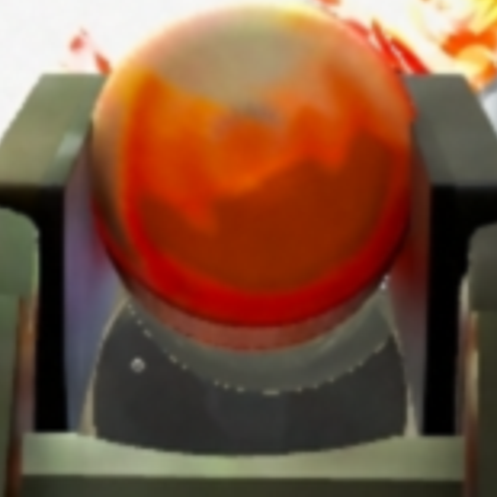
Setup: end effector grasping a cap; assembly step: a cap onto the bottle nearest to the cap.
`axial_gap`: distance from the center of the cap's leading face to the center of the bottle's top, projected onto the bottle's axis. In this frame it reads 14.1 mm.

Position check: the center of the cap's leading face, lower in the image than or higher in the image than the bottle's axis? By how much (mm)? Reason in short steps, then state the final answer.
Leading end at (252, 191), bottle at (270, 226)
Gap along the axis ≈ 14.1 mm
Pushed straight on, it lands at (251, 224)
Its miss has a component of 1.8 px toward the top of the picture
Scale that way ≈ 9.56 px/mm
Offset = 1.8 / 9.56 = 0.2 mm
Answer: Higher, 0.2 mm

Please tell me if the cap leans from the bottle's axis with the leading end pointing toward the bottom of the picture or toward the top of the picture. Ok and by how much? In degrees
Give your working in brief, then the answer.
Leading end at (252, 191)
10 mm back along its center line: (253, 169)
If it were straight, that would be at (253, 163)
The difference has a component of 5.9 px toward the bottom of the picture
At about 11.07 px/mm, that's 5.9 / 11.07 = 0.5 mm
Its top leans asin(0.5 / 10) = 3° that way, so its leading end points toward the top of the picture
Answer: Up, 3 degrees

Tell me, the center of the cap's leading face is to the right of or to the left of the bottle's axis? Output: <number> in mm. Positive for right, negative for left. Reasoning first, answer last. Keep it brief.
Leading end at (252, 191), bottle at (270, 226)
Gap along the axis ≈ 14.1 mm
Pushed straight on, it lands at (251, 224)
Its miss has a component of 18.8 px left
Scale that way ≈ 9.61 px/mm
Offset = 18.8 / 9.61 = 2.0 mm
Answer: -2.0

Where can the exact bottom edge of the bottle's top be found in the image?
(270, 392)

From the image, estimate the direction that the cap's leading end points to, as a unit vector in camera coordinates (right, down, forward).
[-0.02, 0.36, 0.93]

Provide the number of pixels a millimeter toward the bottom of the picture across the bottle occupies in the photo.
9.6

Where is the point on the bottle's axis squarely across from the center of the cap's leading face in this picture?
(273, 193)

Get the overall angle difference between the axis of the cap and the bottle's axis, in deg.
3 degrees
